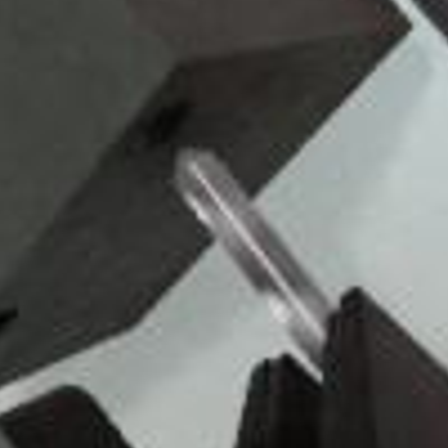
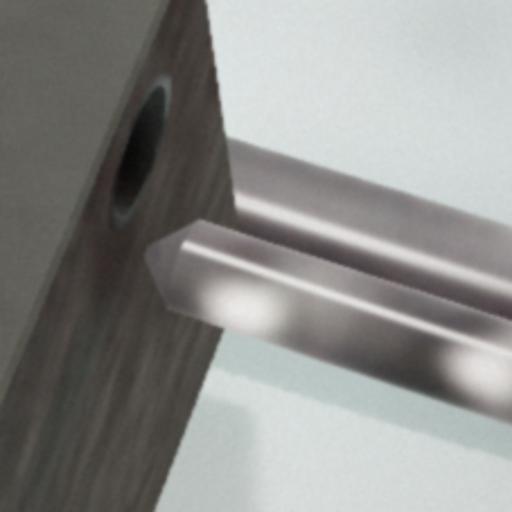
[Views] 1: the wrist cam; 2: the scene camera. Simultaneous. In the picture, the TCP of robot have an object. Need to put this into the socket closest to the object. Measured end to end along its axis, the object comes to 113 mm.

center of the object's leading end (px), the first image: [180, 150]
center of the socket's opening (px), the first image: [162, 126]
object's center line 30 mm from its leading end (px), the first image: [292, 296]
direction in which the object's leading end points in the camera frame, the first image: [-0.60, -0.78, 0.16]
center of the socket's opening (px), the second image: [140, 151]
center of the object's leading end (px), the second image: [146, 251]
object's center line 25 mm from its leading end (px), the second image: [428, 345]
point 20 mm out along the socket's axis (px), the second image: [373, 223]
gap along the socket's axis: 1.9 mm
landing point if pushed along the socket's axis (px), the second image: [125, 245]
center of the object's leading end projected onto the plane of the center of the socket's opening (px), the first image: [173, 142]
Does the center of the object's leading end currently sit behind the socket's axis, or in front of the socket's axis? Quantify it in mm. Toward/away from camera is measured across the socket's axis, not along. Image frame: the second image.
behind, 5.8 mm
